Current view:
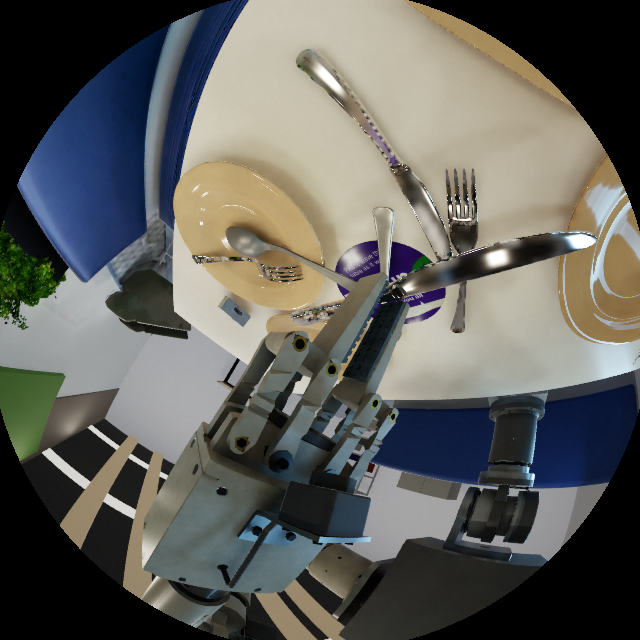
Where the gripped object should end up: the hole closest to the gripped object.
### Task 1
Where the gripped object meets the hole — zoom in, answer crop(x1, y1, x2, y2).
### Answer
crop(200, 250, 350, 400)
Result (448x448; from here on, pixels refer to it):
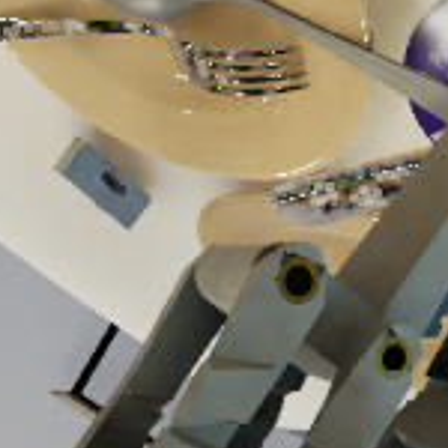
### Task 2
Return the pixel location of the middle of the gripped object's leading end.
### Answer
[283, 211]
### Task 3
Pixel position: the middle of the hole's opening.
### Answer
[114, 184]
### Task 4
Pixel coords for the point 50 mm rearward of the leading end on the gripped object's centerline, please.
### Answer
[386, 180]
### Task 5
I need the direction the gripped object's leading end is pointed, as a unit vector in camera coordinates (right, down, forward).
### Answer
[-0.61, 0.16, 0.77]
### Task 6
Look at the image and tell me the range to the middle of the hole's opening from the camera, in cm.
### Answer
43.4 cm
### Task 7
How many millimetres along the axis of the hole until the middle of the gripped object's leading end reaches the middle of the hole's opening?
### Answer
Unclear from nearly end-on: roughly 193 to 238 mm. A look from the side would settle it.
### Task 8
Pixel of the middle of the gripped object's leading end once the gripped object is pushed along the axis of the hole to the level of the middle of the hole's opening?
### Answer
[112, 165]
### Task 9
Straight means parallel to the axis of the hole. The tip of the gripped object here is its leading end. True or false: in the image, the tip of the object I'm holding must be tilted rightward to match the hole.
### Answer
True
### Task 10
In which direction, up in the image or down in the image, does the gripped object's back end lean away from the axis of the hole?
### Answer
Up
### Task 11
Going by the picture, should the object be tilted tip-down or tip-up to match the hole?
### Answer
tip-up
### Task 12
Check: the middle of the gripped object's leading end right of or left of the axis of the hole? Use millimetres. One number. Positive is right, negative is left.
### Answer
-0.6
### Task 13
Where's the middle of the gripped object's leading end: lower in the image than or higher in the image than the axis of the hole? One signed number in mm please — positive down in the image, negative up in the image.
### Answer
-11.6
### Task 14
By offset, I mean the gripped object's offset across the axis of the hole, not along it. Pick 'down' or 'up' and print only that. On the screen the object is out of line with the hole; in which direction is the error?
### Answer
up
